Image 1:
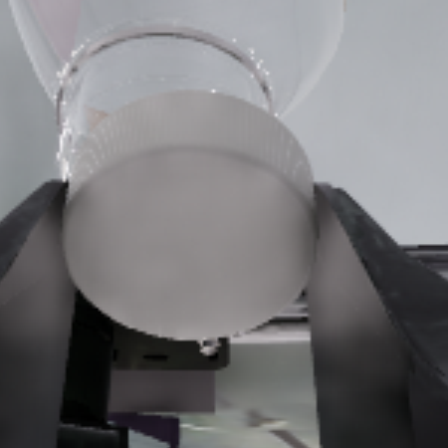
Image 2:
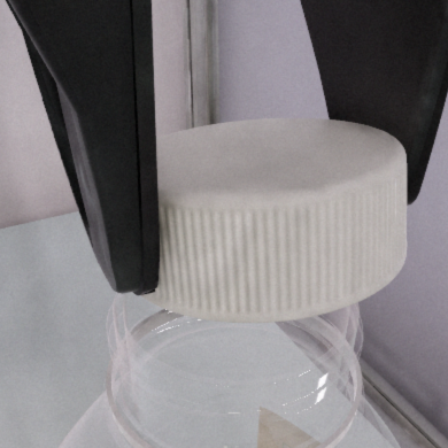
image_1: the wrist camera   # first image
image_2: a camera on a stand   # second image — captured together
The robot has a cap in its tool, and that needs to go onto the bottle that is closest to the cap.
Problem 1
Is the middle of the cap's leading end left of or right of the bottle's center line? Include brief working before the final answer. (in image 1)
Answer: Leading end at (191, 194), bottle at (160, 177)
Gap along the axis ≈ 6.0 mm
Pushed straight on, it lands at (192, 170)
Its miss has a component of 31.2 px right
Scale that way ≈ 5.53 px/mm
Offset = 31.2 / 5.53 = 5.6 mm
So: Right

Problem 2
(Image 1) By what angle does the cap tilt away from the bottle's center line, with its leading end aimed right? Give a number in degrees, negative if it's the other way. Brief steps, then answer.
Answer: Leading end at (191, 194)
10 mm back along its center line: (190, 231)
If it were straight, that would be at (190, 237)
The difference has a component of 1.0 px left
At about 6.0 px/mm, that's 1.0 / 6.0 = 0.2 mm
Its rear end leans asin(0.2 / 10) = 1° that way, so its leading end points right
So: 1

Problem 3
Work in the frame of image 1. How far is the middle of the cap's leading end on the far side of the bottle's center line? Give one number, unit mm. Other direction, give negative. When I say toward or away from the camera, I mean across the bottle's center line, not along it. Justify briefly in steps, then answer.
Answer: Image 1: leading end at (191, 194), bottle at (160, 177)
Image 2: leading end at (264, 249), bottle at (236, 298)
Let g be the gap along the axis, d the offset away from image 1's camera, and s the offset to the right in image 1
s ≈ 5.6 mm
In image 1 it looks 2.6 mm out along the axis: 0.72 g + 0.7 d - 0.02 s = 2.6
In image 2 it looks 7.5 mm out along the axis: 0.8 g - 0.55 d + 0.26 s = 7.5
Solving: g = 6.0 mm, d = -2.3 mm
So: -2.3

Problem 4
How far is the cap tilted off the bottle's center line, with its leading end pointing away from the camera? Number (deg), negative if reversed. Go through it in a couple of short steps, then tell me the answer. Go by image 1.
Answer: If it were straight, the cap would be seen about 47° from end-on
It's seen about 38° from end-on
Its rear end leans 47 - 38 = 9° closer to the camera, so its leading end points farther from the camera
So: 9
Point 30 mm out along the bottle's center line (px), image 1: (153, 312)
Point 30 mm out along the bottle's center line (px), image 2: (238, 107)
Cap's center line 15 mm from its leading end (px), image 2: (257, 153)
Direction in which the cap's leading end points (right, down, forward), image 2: [0.11, 0.95, 0.28]
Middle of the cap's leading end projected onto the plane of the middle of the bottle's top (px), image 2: (262, 281)

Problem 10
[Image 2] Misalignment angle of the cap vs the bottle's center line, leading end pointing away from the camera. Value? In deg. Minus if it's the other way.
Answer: -8
